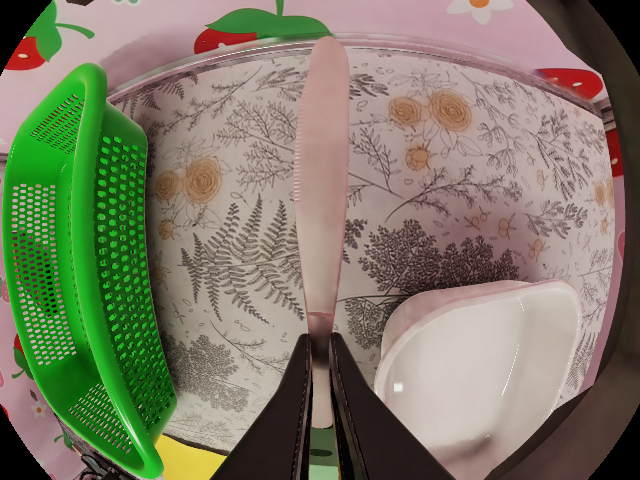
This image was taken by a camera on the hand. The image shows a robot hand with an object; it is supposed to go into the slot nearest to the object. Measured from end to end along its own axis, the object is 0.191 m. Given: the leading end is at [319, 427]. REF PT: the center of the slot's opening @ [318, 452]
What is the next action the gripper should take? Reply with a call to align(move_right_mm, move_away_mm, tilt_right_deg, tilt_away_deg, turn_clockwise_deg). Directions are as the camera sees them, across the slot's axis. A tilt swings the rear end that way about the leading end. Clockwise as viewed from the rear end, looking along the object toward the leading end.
align(0.0, -5.0, 0, 17, 0)

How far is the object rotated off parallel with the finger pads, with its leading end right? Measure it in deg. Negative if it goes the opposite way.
0
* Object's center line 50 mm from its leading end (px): [319, 385]
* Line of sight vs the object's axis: 26 degrees
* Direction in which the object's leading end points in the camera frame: [-0.01, 0.93, 0.36]
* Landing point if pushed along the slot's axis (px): [318, 447]
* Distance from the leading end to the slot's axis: 5.0 mm
